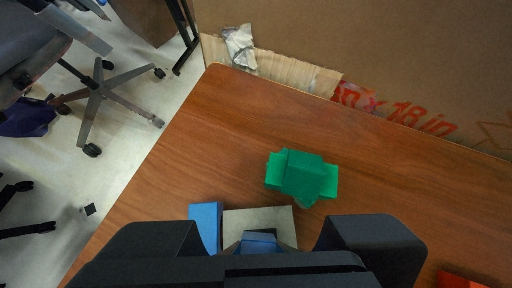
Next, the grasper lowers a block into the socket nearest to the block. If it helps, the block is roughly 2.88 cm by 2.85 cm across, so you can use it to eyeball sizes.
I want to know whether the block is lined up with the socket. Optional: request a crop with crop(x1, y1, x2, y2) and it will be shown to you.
crop(190, 188, 290, 288)
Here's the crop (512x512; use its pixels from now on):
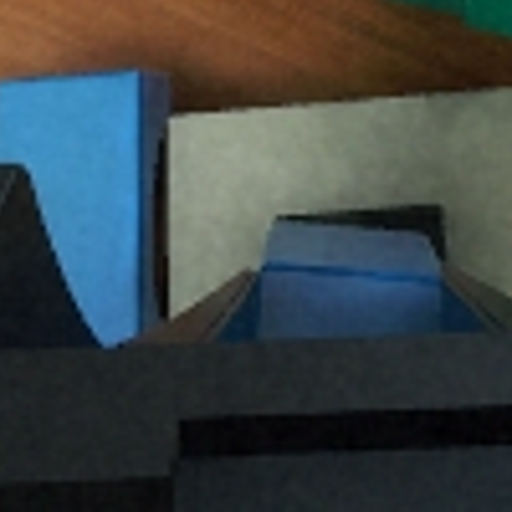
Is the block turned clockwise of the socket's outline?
Yes.
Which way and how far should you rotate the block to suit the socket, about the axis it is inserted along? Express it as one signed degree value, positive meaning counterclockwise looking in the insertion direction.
+9°
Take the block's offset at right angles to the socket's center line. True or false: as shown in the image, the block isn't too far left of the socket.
False
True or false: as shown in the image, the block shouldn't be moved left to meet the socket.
True
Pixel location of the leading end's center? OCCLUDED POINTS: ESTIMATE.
[343, 313]
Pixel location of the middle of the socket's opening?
[365, 310]
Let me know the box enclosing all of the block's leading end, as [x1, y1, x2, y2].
[254, 219, 428, 413]
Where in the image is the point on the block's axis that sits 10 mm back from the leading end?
[344, 333]
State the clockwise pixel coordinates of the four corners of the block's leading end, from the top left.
[271, 219], [428, 232], [420, 413], [254, 398]
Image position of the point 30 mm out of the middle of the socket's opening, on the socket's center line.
[367, 356]
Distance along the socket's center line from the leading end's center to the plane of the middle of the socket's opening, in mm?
Unclear from nearly end-on: about 0 to 17 mm. A look from the side would help.
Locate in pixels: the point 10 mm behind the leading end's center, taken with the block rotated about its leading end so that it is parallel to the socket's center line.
[343, 327]
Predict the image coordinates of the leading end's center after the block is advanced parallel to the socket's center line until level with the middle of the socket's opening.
[343, 310]
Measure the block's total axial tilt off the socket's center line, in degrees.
5
